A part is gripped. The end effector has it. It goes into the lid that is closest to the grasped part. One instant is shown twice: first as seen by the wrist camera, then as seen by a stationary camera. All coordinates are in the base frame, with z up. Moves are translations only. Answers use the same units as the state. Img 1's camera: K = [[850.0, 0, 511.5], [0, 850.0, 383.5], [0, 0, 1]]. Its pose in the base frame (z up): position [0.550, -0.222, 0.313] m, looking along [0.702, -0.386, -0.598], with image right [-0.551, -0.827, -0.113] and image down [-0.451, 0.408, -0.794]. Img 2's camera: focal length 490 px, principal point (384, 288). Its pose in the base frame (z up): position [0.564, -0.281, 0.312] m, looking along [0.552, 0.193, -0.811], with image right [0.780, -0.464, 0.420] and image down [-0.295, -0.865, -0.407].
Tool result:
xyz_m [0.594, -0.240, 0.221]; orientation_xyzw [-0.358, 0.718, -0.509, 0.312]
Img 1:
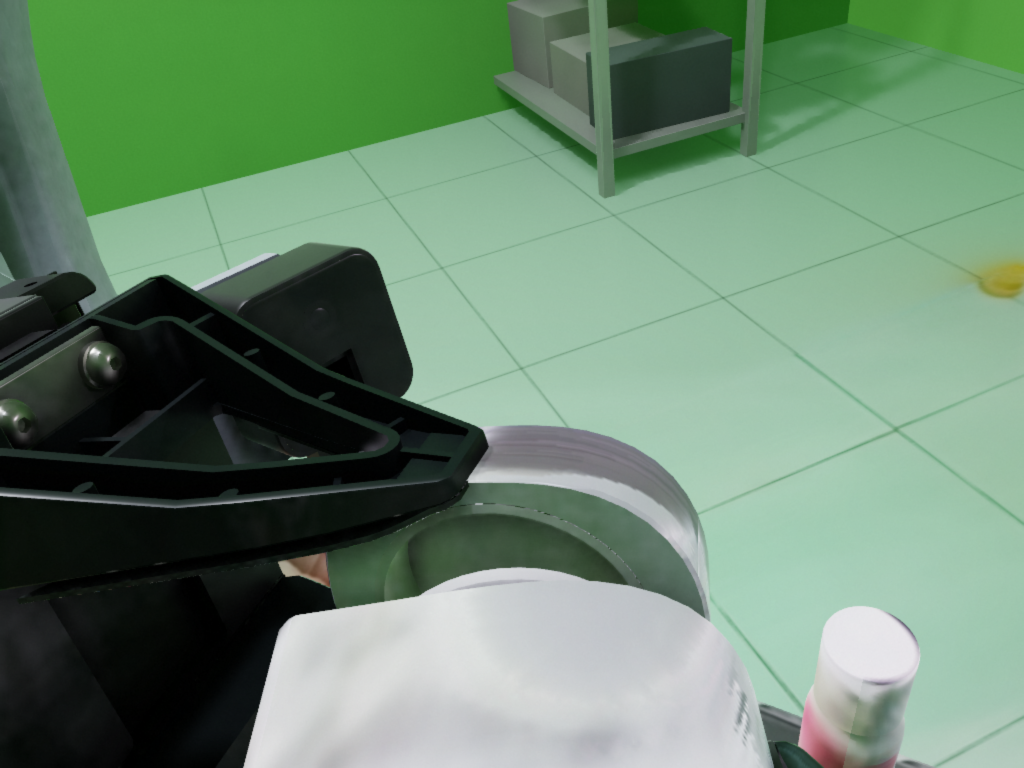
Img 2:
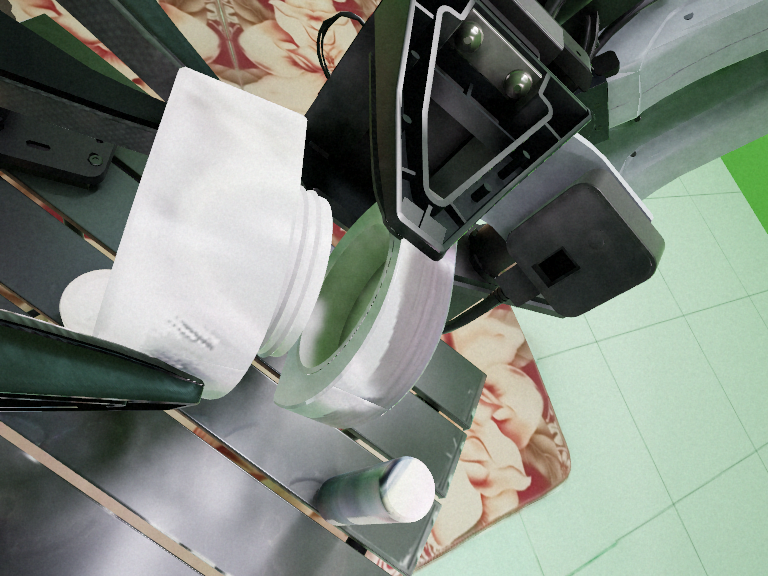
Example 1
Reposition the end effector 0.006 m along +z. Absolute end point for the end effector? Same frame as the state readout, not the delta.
[0.594, -0.240, 0.227]
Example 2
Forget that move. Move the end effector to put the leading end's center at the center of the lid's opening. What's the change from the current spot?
[0.011, -0.006, -0.006]
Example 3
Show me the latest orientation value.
[-0.358, 0.718, -0.509, 0.312]
